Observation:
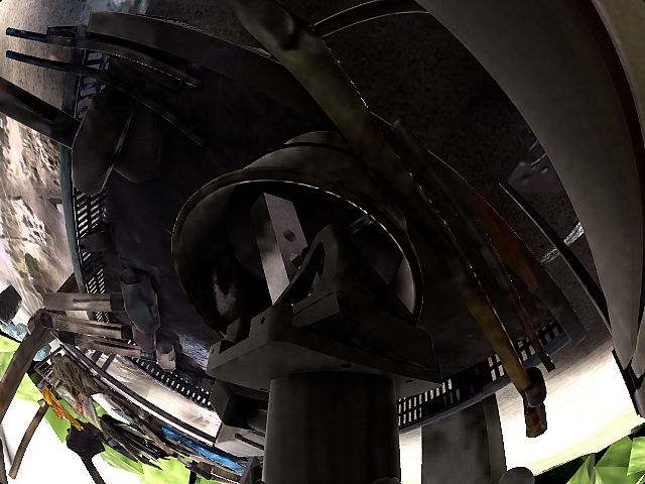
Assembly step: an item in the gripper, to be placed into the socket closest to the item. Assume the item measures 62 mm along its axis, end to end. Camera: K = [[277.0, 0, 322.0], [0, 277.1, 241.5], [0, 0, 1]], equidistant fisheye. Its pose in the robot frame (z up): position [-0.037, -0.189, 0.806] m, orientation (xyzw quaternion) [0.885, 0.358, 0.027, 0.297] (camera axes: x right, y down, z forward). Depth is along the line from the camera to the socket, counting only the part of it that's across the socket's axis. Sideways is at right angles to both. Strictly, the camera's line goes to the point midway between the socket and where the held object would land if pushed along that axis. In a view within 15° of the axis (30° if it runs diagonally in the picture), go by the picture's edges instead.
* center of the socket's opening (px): (297, 261)
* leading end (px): (307, 256)
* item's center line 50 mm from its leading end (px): (356, 226)
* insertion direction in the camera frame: [-0.65, 0.57, 0.51]
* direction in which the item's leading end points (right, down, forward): [-0.63, 0.39, 0.67]
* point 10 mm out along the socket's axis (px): (306, 253)
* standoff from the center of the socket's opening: 5 mm
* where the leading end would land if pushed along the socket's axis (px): (303, 259)
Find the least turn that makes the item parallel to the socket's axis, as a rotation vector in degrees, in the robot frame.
[-14, 0, 3]
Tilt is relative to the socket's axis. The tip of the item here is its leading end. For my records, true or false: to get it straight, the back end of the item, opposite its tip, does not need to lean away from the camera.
False
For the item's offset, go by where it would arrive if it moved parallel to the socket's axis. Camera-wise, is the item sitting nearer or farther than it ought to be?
farther
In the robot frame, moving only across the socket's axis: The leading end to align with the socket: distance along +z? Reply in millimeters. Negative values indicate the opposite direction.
5
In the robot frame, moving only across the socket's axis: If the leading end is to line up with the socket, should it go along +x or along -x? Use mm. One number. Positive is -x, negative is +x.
4
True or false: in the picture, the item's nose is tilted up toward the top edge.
True
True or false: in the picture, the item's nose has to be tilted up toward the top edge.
False
